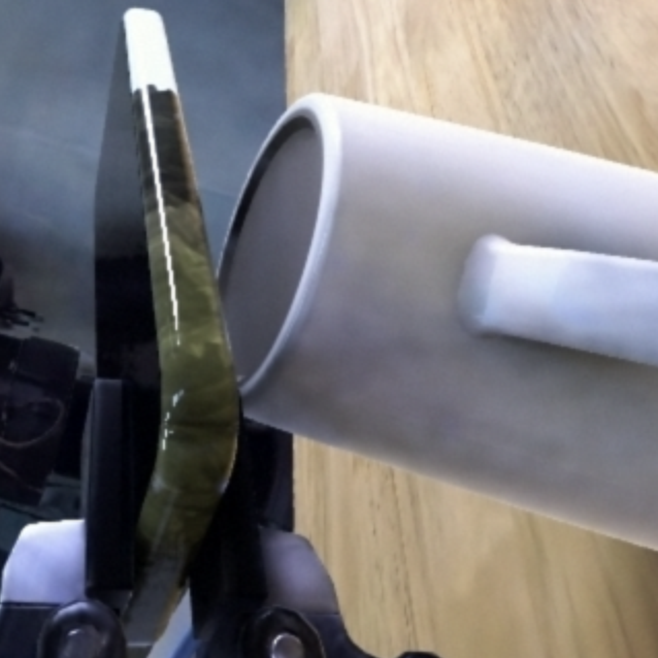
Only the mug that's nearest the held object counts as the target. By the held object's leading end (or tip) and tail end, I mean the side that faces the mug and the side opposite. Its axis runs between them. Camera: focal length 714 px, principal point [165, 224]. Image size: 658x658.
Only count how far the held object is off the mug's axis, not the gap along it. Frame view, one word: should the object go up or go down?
up

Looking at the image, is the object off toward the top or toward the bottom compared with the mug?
It's off toward the bottom of the image.

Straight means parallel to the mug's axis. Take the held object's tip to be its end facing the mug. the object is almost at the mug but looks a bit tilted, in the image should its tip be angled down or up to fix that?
its tip should be angled down.

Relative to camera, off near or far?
Far

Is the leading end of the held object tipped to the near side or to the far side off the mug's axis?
far side

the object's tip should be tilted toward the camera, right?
yes

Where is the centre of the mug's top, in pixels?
[258, 248]

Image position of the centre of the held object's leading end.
[163, 263]

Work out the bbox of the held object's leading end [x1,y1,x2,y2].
[127, 4, 259, 654]

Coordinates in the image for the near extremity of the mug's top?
[315, 258]

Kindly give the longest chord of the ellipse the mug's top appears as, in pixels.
328

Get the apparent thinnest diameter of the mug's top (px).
92

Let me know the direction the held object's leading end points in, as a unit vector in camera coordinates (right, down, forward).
[0.98, 0.09, 0.18]

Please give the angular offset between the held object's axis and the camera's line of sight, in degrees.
79

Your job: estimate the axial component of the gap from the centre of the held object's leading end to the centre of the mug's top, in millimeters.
14.9

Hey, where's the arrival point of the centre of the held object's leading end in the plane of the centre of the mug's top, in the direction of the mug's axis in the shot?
[221, 279]
